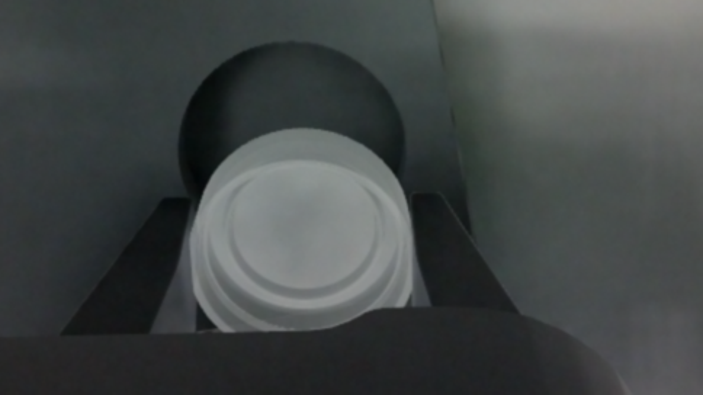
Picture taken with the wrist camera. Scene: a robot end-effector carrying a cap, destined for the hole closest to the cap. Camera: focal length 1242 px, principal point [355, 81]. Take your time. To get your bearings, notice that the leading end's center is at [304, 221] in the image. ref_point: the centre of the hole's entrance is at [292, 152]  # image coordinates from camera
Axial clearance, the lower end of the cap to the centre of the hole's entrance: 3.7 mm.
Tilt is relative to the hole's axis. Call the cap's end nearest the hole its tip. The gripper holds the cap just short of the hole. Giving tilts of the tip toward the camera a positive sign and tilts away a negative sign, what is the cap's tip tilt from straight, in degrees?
+8°
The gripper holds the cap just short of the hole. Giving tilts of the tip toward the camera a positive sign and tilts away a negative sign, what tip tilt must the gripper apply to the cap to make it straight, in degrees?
-8°
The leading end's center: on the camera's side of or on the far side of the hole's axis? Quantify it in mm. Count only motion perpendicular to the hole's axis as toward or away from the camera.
8.8 mm to the far side
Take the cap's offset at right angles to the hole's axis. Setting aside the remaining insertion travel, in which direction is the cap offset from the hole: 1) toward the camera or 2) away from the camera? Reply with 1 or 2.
2
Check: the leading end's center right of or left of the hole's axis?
Right
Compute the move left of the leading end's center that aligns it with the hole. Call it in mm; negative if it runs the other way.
2.6
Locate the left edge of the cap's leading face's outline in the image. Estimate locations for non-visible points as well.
[199, 213]
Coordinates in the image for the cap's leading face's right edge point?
[408, 230]
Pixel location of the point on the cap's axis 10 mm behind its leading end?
[302, 257]
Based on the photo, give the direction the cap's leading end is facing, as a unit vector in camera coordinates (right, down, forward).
[-0.01, -0.37, 0.93]
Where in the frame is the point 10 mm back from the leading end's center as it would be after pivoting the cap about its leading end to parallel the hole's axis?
[302, 248]
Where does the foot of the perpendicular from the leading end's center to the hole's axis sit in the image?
[291, 160]
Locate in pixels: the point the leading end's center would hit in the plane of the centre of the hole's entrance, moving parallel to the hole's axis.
[305, 212]
